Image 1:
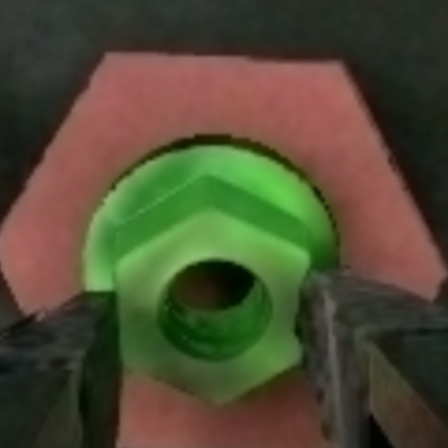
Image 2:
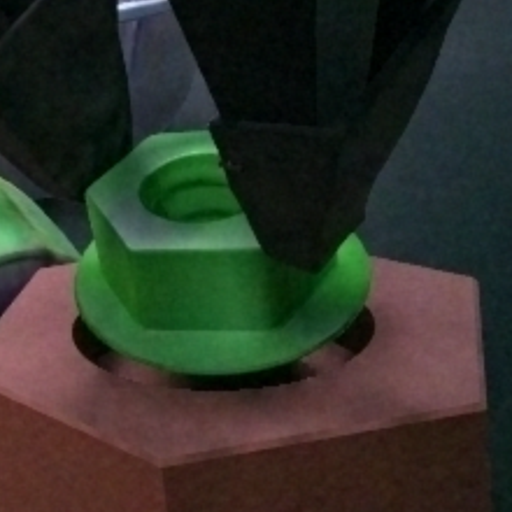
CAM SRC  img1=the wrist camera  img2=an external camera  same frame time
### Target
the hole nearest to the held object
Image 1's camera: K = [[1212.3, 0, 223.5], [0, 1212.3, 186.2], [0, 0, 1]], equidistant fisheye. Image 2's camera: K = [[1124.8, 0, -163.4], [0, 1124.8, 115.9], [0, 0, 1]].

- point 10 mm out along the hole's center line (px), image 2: [208, 243]
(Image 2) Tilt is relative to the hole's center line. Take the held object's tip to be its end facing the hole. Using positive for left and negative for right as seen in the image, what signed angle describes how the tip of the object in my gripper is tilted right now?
-2°
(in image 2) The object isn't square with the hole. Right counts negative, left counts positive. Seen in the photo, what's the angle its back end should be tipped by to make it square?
-2°
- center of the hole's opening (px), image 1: [213, 261]
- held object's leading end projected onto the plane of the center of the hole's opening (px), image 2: [220, 323]
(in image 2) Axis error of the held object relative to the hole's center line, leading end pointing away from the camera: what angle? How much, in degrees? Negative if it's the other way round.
+17
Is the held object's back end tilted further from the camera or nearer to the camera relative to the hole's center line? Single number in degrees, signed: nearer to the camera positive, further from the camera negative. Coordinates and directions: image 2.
+17
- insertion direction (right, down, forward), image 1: [0.12, -0.08, 0.99]
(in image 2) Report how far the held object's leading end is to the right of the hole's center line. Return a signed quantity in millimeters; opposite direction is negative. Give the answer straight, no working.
+0.5
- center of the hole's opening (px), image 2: [216, 322]
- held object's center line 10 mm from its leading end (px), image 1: [213, 299]
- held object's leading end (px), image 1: [211, 267]
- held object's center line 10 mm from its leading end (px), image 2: [205, 209]
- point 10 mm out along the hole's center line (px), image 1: [203, 272]
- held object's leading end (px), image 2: [216, 277]
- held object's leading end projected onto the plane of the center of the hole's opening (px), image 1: [216, 260]
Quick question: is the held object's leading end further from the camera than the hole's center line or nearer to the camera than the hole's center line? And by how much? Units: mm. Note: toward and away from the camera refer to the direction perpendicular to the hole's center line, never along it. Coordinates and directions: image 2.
0.2 mm nearer
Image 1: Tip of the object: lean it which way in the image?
Right
